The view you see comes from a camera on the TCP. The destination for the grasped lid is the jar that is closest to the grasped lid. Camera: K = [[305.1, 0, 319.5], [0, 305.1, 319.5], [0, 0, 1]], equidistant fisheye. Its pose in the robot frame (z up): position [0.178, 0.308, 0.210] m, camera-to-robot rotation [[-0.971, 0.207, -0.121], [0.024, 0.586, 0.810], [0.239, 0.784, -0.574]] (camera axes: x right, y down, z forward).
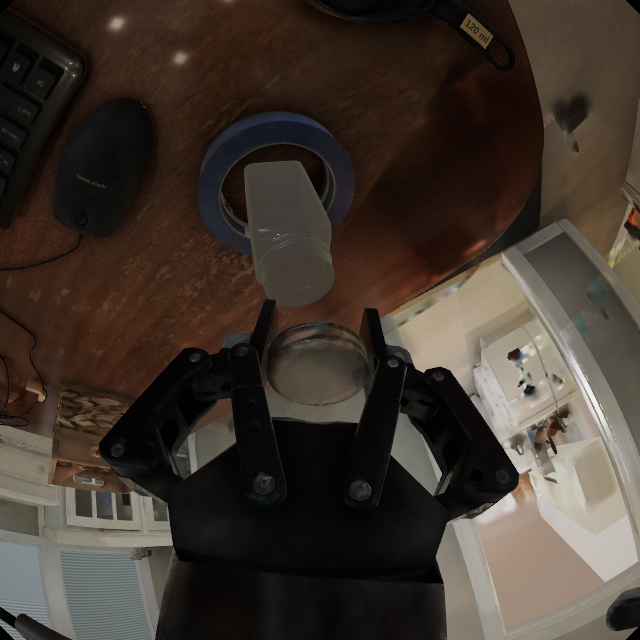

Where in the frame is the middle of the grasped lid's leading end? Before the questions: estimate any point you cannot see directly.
[317, 359]
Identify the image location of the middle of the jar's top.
[300, 283]
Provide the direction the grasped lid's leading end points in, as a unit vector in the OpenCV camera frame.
[0.00, -0.63, 0.77]
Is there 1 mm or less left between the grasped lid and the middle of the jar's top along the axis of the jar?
No
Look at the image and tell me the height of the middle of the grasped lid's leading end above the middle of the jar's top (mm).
39
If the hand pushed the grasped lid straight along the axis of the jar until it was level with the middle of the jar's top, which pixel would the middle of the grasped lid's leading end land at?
[300, 294]
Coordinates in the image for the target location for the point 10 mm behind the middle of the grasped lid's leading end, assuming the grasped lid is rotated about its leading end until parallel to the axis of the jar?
[323, 378]
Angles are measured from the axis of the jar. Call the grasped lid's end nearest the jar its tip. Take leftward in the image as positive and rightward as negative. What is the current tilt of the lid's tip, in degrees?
-11.4°
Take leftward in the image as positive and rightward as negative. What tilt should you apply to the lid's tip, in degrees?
11.4°
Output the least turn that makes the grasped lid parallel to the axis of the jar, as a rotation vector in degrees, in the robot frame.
[-15, -13, 0]
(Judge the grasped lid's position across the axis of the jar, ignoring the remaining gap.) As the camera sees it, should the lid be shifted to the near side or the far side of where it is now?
the near side
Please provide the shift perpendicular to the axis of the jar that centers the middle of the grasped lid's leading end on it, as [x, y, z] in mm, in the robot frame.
[-0.7, -8.7, 0.0]
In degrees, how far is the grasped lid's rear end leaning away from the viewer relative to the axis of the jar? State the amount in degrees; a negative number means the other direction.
-16.4
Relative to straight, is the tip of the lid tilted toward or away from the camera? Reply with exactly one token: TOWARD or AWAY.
AWAY
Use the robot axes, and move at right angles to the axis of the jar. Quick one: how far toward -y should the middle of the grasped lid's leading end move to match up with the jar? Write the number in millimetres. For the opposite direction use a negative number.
9
